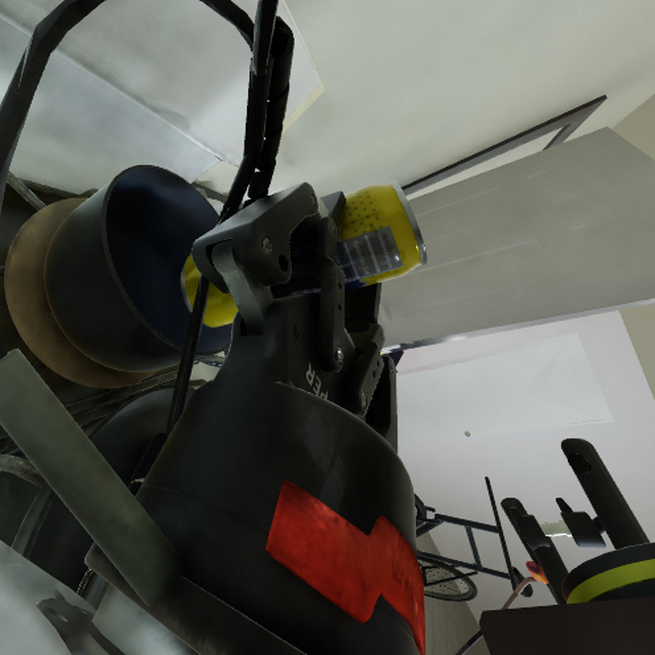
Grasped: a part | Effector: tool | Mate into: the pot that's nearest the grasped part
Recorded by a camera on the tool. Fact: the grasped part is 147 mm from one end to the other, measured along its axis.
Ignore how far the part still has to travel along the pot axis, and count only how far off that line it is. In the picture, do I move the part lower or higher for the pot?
Move it higher in the picture.

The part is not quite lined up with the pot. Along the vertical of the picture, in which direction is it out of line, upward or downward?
Downward

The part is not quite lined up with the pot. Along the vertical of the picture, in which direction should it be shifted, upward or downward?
Upward

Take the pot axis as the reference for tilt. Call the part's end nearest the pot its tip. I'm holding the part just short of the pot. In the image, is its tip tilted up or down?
Up

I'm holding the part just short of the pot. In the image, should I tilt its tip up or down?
Down

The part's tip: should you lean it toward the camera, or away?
away

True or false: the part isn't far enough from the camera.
True

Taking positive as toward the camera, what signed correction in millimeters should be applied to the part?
-26.3 mm
